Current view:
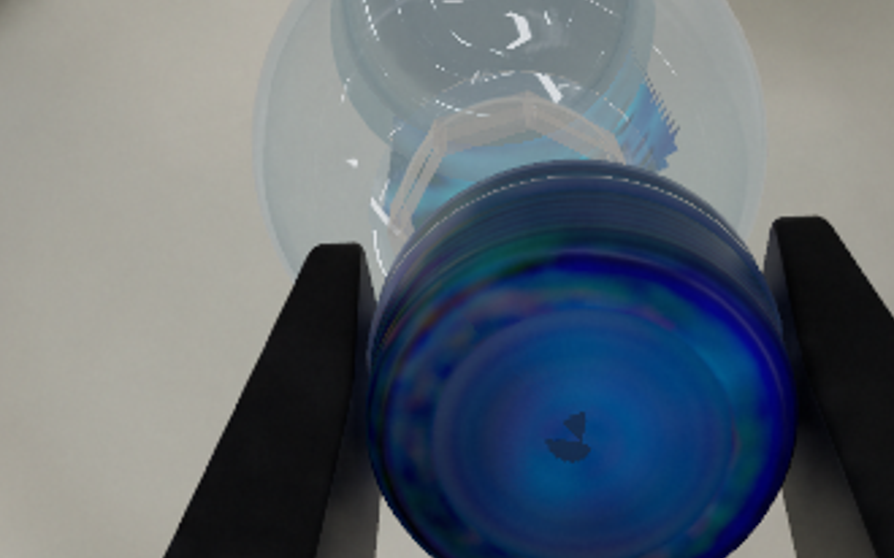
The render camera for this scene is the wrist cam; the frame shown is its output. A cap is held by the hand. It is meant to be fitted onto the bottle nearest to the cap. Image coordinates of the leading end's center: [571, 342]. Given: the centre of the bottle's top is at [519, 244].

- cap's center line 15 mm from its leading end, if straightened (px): [585, 418]
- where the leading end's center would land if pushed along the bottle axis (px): [547, 220]
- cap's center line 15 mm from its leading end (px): [580, 438]
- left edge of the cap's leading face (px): [377, 368]
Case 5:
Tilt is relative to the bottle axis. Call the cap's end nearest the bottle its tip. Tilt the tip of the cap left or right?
Left
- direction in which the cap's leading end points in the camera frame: [0.04, -0.44, 0.90]
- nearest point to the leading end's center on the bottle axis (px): [535, 372]
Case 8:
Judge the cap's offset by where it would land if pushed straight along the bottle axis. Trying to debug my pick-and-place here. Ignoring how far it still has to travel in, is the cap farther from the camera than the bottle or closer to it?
Closer
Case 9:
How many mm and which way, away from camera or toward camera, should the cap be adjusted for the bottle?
2.2 mm away from the camera.
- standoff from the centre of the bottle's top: 34.3 mm
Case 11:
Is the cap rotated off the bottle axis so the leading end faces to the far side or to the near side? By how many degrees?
near side, 6 degrees
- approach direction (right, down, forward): [0.02, -0.34, 0.94]
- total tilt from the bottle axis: 6 degrees
